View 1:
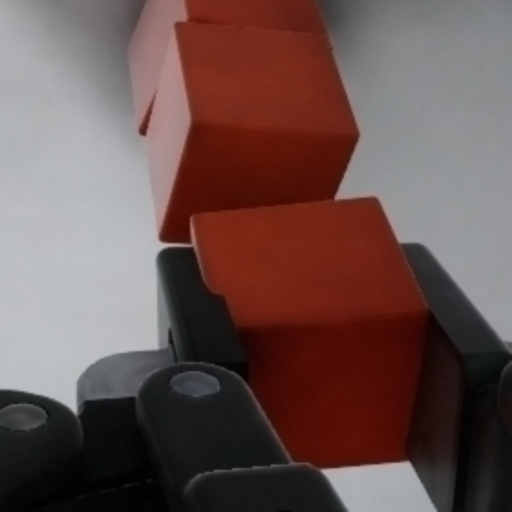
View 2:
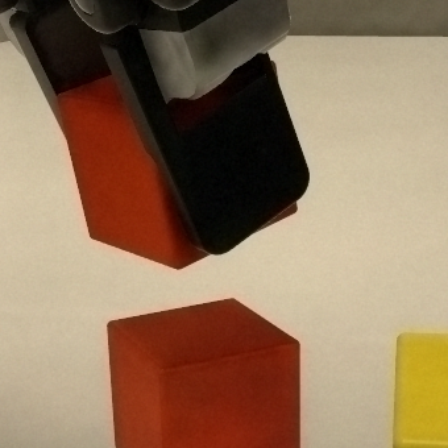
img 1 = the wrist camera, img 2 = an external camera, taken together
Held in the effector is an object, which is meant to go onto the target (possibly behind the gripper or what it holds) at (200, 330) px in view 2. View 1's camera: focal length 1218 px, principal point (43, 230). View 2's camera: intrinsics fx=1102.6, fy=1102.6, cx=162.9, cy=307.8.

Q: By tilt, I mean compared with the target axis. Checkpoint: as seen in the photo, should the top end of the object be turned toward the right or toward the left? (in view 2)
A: right
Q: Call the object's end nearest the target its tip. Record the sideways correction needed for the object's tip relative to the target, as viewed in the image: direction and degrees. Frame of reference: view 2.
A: Left, 8°
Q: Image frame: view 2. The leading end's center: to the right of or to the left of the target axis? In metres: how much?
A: 0.001 m left
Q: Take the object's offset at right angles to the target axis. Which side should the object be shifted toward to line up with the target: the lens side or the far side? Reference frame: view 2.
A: the lens side
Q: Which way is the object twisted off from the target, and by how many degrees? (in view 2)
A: Counterclockwise, 13°
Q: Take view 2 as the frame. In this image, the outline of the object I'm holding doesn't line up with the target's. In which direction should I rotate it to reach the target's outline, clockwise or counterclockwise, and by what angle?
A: Clockwise, 13°.
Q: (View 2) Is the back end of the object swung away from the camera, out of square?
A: No
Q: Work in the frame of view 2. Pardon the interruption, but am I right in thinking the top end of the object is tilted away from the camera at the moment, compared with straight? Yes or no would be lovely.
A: No
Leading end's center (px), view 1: (283, 277)
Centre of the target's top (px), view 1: (256, 191)
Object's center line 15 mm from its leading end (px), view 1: (304, 345)
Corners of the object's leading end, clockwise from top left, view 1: (189, 211), (378, 192), (369, 338), (196, 355)
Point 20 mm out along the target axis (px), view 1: (278, 288)
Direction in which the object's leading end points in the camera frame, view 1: [-0.02, -0.56, 0.83]
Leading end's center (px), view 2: (192, 226)
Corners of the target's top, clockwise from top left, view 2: (104, 319), (234, 295), (303, 340), (159, 370)
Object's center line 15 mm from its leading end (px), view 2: (175, 141)
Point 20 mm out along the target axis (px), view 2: (196, 217)
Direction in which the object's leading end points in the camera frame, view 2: [0.19, 0.88, 0.42]
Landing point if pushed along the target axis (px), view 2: (196, 328)
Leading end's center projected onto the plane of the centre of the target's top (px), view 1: (262, 190)
